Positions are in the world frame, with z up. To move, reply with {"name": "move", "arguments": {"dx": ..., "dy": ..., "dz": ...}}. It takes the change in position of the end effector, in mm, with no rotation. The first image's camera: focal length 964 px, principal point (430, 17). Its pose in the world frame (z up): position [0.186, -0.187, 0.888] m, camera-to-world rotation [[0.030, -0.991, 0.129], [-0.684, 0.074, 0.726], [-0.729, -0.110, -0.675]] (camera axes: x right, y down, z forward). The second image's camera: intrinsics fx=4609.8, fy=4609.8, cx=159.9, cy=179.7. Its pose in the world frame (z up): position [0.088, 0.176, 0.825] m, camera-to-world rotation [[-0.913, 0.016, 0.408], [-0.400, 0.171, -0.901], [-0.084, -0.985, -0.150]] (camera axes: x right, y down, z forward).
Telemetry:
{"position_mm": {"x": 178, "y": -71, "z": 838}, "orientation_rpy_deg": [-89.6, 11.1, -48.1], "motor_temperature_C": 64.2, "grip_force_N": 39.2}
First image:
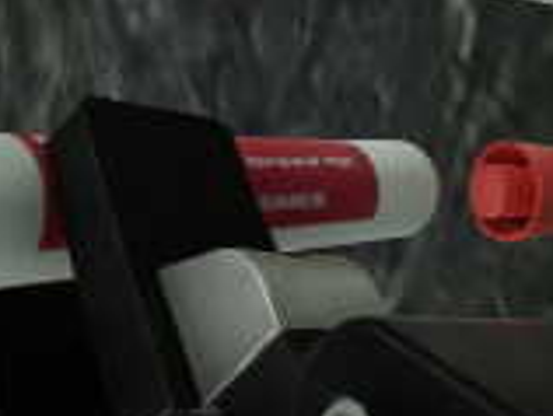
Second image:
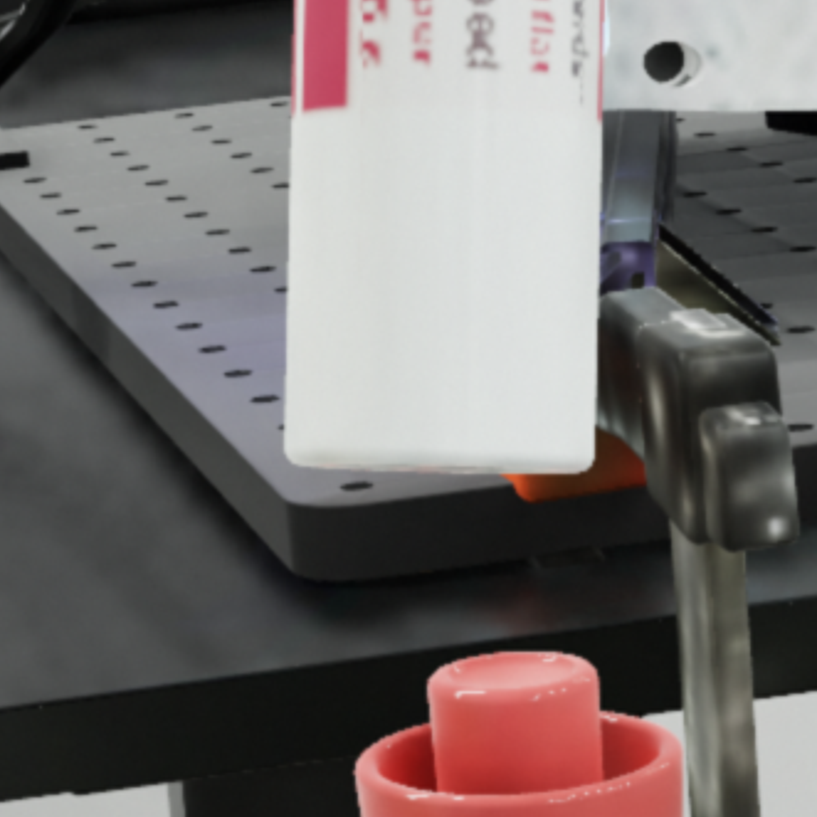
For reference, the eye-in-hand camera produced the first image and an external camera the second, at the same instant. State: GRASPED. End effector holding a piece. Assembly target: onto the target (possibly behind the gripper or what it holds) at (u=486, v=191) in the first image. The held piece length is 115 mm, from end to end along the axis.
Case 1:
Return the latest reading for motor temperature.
64.2 C
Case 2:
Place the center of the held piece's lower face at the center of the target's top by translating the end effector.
{"name": "move", "arguments": {"dx": 0, "dy": -8, "dz": -14}}
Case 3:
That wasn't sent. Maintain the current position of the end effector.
{"name": "move", "arguments": {"dx": 0, "dy": 0, "dz": 0}}
